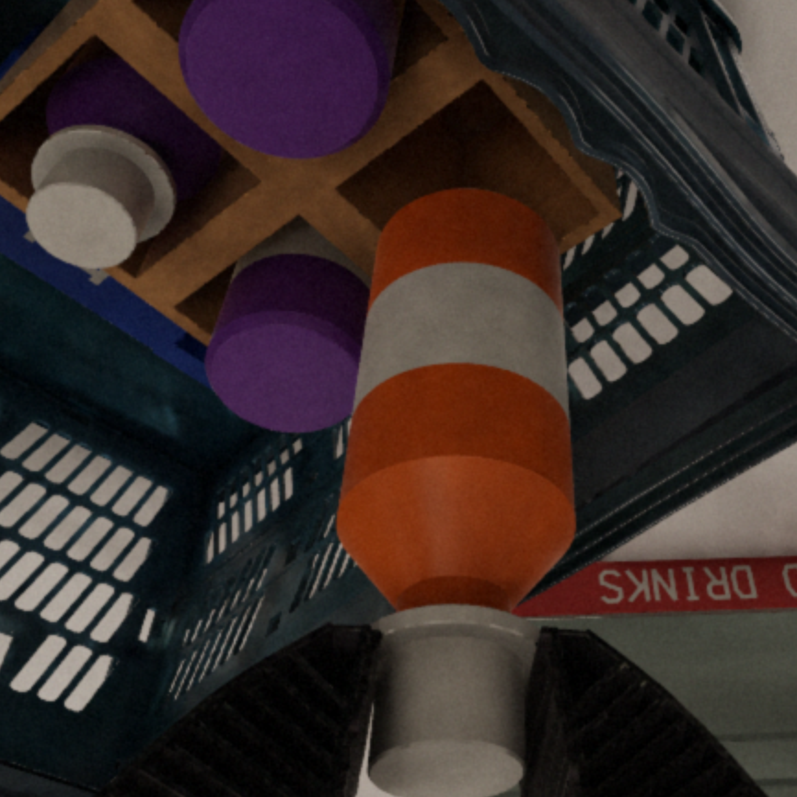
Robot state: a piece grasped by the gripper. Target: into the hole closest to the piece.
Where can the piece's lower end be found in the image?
(469, 253)
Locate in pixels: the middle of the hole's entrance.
(470, 201)
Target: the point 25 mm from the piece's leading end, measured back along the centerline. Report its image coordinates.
(465, 333)
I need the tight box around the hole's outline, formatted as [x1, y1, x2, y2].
[333, 77, 601, 305]
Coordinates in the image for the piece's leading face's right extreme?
(554, 258)
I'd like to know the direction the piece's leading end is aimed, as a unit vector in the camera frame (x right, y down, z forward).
[-0.05, -0.70, 0.71]
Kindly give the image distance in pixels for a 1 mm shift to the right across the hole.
4.1
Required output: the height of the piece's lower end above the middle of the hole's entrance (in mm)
27.4
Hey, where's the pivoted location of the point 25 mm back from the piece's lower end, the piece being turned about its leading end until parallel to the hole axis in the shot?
(465, 325)
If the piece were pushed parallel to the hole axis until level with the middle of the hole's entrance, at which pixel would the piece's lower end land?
(472, 189)
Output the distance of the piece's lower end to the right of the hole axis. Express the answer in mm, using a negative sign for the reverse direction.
0.3
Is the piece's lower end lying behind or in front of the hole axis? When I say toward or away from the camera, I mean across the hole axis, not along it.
In front
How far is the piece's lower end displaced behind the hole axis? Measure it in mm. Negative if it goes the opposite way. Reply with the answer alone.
-3.4
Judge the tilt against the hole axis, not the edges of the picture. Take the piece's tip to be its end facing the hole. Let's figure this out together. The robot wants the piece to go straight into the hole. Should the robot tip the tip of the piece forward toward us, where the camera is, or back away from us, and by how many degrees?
Back away from us, 5 degrees.
